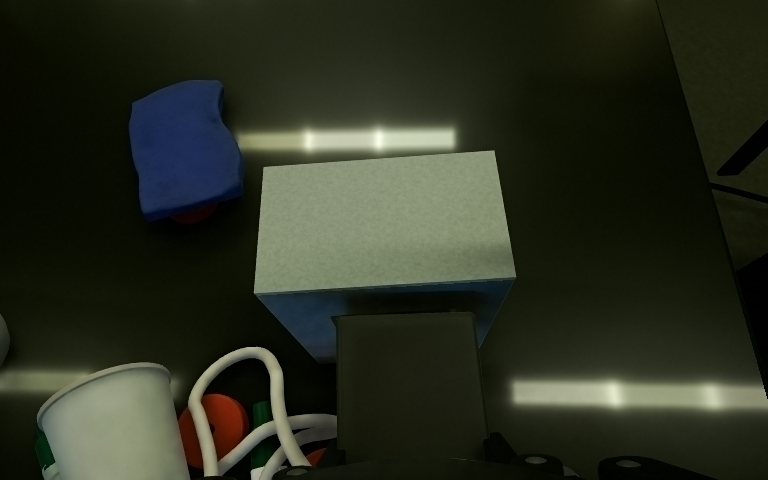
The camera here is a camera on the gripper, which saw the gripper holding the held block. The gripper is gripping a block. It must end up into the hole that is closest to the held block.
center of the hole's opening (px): (394, 322)
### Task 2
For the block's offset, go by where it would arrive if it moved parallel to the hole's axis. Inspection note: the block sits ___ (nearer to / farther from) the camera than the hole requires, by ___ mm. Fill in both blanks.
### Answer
Nearer to, 27.6 mm
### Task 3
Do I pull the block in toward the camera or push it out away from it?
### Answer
Push it out away from the camera, 27.6 mm.
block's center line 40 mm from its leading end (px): (410, 442)
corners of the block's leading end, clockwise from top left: (335, 314), (475, 310), (459, 328), (338, 332)
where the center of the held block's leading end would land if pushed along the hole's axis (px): (401, 301)
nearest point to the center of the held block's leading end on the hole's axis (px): (395, 341)
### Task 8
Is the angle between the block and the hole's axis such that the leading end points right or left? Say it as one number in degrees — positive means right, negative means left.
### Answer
0
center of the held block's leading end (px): (402, 322)
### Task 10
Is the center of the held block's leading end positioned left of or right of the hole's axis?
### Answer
right
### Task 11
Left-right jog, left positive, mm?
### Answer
3.2 mm
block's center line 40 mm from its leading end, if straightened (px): (410, 442)
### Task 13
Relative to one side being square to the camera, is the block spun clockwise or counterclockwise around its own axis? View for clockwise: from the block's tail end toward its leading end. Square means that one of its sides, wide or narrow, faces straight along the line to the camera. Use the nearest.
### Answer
clockwise
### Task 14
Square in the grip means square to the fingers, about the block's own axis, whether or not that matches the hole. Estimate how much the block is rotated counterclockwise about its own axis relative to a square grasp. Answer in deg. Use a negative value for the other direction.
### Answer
-7
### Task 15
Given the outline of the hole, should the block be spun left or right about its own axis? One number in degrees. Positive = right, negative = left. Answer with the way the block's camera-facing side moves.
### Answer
-7
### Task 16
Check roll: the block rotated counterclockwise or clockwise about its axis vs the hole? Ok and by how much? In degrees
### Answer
clockwise, 7°
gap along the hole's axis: 0.0079 m
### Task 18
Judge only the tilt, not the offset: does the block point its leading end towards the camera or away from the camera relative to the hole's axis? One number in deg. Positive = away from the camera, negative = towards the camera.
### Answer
-2
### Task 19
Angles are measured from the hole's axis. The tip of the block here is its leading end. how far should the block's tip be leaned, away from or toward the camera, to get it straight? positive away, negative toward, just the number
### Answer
+2°
